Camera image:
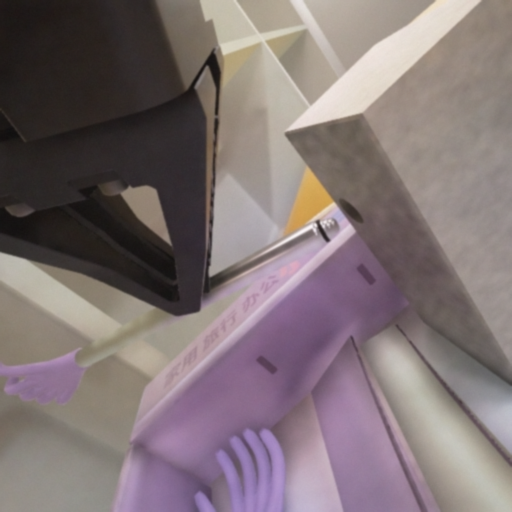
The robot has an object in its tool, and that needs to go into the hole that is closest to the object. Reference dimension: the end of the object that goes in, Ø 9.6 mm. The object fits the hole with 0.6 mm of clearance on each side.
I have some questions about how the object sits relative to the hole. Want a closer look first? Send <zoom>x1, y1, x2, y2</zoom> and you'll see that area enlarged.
<zoom>220, 170, 380, 330</zoom>
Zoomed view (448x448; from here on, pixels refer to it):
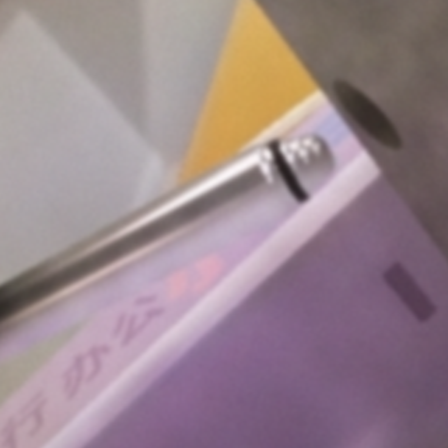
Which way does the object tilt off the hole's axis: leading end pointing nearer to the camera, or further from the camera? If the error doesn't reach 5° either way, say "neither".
nearer
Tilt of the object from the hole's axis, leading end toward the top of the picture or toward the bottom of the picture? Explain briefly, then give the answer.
Leading end at (329, 148)
30 mm back along its center line: (119, 260)
If it were straight, that would be at (143, 318)
The difference has a component of 60.1 px toward the top of the picture
At about 7.89 px/mm, that's 60.1 / 7.89 = 7.6 mm
Its rear end leans asin(7.6 / 30) = 15° that way, so its leading end points toward the bottom of the picture
Final answer: down
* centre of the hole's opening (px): (366, 115)
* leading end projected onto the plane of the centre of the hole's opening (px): (362, 118)
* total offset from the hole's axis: 2.1 mm
